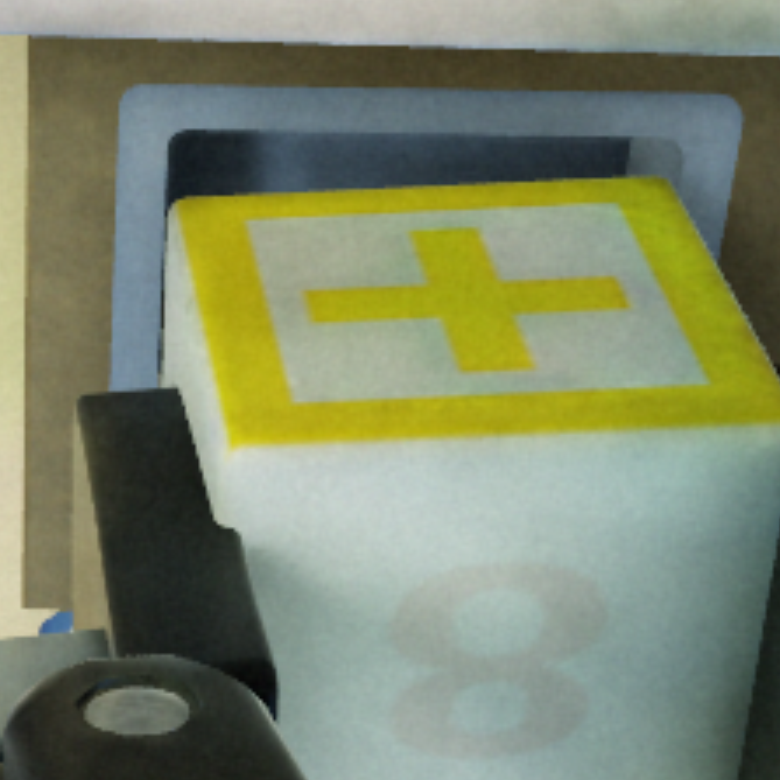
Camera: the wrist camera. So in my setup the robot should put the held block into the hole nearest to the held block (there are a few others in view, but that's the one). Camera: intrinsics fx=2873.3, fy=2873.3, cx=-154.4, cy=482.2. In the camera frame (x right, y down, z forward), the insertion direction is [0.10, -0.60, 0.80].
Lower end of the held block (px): (400, 396)
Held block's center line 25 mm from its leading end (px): (481, 637)
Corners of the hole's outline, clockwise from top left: (168, 125), (687, 139), (618, 551), (150, 532)
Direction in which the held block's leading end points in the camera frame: [-0.01, -0.54, 0.84]
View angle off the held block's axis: 33.0°
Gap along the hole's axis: 5 mm
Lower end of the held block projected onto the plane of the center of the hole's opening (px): (396, 348)
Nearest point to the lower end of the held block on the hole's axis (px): (407, 395)

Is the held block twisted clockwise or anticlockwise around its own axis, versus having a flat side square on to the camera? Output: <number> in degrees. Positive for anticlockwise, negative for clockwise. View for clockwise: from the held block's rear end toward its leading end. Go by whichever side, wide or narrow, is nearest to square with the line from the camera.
-19.4

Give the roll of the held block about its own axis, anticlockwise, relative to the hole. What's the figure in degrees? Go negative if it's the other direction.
+0.5

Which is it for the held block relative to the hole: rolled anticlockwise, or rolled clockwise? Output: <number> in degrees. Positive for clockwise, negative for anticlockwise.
-0.5

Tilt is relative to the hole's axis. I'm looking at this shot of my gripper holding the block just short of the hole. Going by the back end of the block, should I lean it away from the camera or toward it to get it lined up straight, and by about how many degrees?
Away from the camera, 2.6°

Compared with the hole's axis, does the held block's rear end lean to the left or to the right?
Right

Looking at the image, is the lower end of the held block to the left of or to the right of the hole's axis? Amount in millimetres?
0 mm
